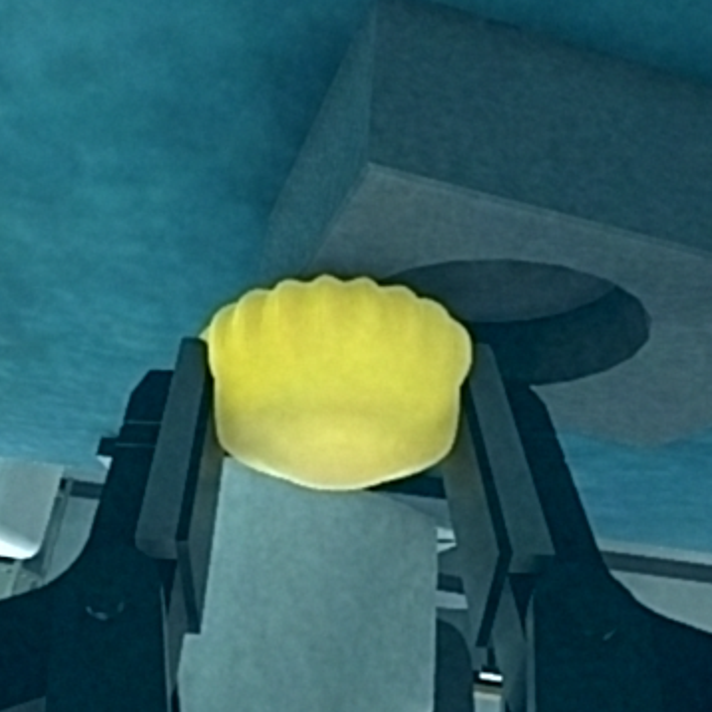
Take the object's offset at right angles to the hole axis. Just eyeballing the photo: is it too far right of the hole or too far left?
It's too far left.
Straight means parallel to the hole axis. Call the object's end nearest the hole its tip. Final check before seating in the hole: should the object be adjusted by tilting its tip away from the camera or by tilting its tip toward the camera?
It should be adjusted by tilting its tip 4.8° toward the camera.
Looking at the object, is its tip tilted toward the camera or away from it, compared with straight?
away
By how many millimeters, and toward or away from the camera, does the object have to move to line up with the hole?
1.5 mm toward the camera.
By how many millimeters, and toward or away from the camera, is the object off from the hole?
1.5 mm away from the camera.
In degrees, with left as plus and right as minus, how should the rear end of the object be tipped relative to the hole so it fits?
+5.5°
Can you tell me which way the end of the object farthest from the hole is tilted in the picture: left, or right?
Right
